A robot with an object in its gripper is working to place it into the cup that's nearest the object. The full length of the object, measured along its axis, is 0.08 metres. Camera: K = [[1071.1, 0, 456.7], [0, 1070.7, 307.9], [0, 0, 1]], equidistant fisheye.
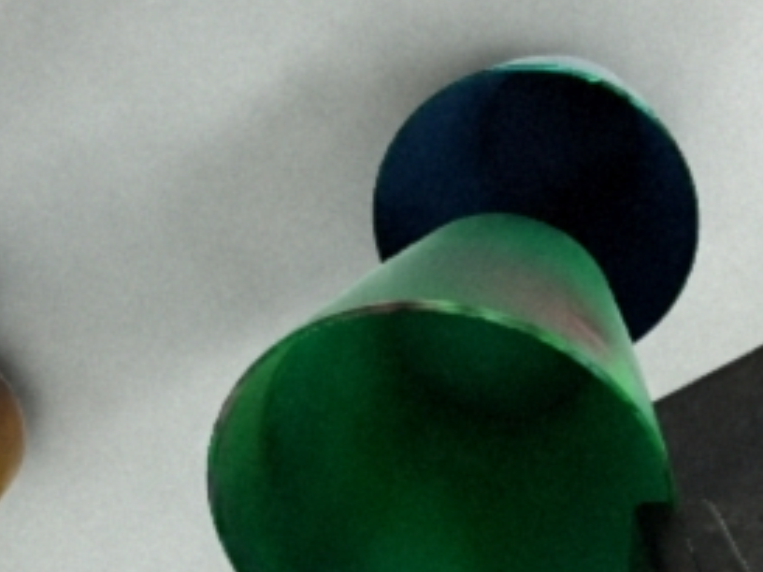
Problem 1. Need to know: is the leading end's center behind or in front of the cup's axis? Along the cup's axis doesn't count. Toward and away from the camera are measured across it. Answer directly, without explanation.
behind
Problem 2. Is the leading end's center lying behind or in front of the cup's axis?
behind
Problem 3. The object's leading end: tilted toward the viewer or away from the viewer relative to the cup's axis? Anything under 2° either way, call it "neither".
neither
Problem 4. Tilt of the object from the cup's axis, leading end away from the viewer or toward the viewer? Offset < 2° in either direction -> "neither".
neither
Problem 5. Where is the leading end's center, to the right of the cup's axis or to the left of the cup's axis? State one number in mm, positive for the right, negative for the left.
-1.5
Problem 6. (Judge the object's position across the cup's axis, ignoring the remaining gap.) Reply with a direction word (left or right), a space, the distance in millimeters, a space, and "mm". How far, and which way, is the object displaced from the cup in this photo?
left 1.5 mm
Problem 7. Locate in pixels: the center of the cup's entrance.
(533,226)
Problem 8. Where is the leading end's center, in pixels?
(501,320)
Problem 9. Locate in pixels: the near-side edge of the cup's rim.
(575,74)
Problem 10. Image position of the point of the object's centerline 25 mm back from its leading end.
(486,371)
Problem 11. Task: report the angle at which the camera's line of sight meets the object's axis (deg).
26
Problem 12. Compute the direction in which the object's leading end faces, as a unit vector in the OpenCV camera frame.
[0.16, -0.41, 0.90]
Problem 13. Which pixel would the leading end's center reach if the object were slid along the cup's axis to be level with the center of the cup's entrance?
(511,284)
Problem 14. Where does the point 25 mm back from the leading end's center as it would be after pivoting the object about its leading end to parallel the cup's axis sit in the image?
(486,372)
